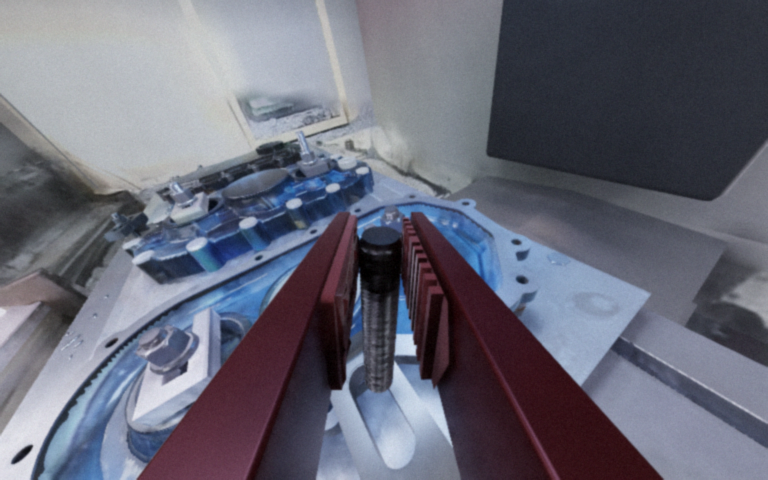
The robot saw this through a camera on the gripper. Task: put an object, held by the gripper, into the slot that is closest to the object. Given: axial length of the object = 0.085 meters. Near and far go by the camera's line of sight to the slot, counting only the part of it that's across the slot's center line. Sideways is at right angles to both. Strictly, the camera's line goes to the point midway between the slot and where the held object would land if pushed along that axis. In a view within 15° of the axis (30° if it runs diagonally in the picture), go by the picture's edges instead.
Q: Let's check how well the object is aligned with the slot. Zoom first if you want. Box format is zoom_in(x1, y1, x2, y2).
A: zoom_in(290, 260, 510, 480)
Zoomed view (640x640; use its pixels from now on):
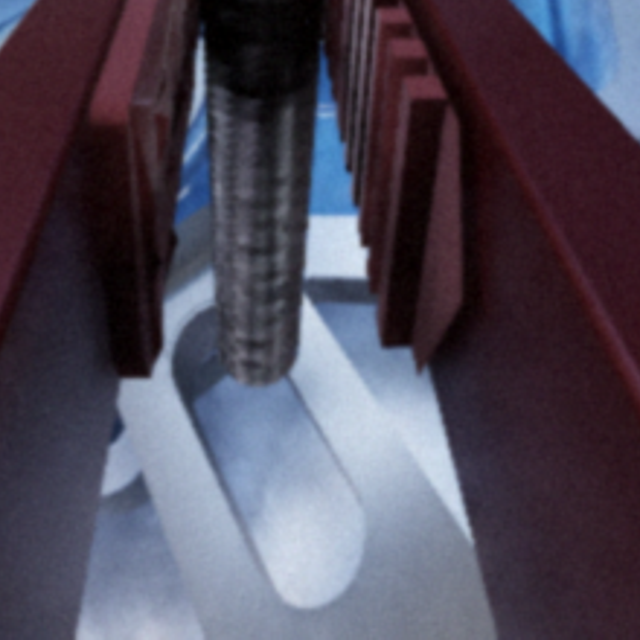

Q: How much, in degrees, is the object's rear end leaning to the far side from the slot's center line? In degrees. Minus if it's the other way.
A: 1

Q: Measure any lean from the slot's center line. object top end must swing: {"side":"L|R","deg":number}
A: {"side":"L","deg":13}

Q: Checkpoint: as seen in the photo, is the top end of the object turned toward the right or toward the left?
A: right

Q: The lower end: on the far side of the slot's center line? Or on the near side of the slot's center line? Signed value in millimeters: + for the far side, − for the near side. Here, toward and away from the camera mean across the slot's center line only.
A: 8.1

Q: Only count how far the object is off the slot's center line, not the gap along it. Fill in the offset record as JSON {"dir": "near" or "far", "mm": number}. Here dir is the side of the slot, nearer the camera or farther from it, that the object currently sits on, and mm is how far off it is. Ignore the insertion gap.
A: {"dir": "far", "mm": 8.1}

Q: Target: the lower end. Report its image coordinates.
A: (258, 341)

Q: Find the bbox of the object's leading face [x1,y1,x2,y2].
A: [217, 301, 299, 386]

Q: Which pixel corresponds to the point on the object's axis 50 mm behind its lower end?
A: (261, 145)

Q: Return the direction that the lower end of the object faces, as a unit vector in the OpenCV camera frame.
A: [-0.02, 0.86, 0.51]

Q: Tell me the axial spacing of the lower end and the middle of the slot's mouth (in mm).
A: 11.2 mm

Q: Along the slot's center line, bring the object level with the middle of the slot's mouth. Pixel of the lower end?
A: (268, 364)

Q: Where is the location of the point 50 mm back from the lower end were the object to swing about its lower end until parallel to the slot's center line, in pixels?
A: (189, 191)
